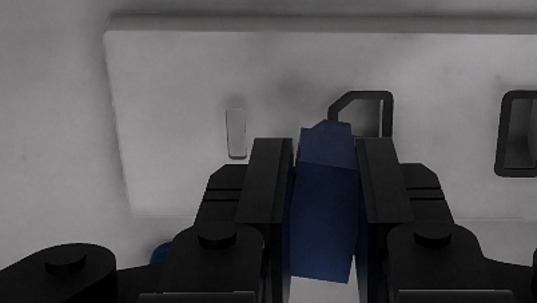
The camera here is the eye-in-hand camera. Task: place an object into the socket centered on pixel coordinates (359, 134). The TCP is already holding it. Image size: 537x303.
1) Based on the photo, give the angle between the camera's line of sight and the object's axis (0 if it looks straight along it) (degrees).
23
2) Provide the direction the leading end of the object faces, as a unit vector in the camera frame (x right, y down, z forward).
[-0.02, -0.28, 0.96]
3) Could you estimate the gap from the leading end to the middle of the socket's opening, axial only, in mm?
21.6
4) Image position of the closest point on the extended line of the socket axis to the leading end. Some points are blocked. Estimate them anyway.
[361, 196]
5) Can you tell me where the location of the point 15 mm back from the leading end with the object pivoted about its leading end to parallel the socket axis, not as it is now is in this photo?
[321, 212]
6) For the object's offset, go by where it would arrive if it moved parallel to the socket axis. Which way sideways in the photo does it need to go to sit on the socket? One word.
right
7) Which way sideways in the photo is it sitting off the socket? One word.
left
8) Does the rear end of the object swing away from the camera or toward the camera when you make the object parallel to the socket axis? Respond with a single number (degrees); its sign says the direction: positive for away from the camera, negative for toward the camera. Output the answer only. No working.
15
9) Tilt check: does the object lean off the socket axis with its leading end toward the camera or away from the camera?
Away
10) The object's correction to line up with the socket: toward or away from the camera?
Away
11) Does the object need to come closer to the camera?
No.
